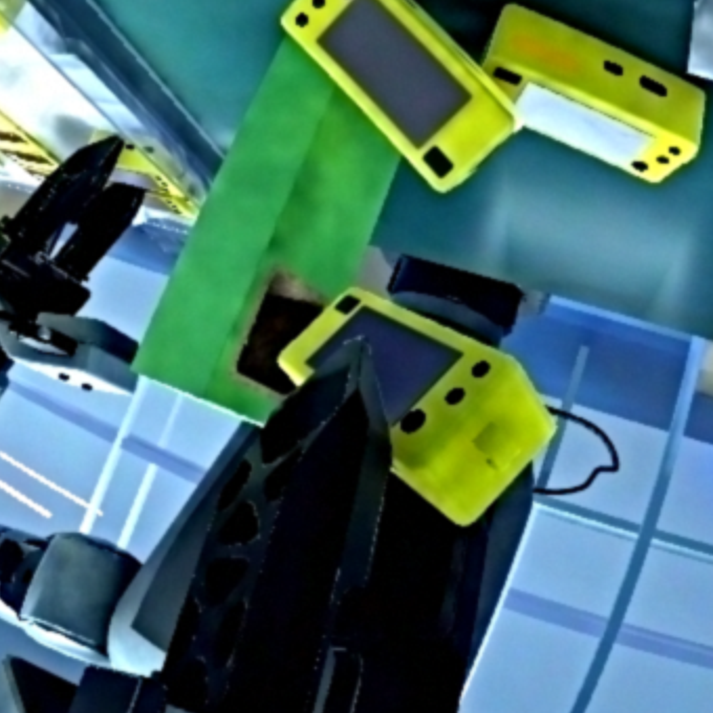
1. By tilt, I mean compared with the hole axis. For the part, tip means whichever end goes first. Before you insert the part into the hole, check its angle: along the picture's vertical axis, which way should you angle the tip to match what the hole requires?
Down
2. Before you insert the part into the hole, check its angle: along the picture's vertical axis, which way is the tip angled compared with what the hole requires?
Up
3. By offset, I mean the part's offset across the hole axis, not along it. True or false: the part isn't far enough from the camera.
True
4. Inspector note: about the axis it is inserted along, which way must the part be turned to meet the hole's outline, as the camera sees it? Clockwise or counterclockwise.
counterclockwise
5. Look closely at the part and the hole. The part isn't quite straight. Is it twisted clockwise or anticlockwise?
clockwise
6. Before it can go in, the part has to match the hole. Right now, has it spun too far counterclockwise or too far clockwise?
clockwise
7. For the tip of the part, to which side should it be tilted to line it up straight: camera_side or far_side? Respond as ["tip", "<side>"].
["tip", "camera_side"]
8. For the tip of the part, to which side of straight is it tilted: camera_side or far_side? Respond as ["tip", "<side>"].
["tip", "far_side"]
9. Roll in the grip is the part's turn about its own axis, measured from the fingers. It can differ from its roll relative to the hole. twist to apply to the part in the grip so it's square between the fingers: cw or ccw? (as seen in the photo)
ccw
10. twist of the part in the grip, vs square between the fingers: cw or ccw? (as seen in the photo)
cw
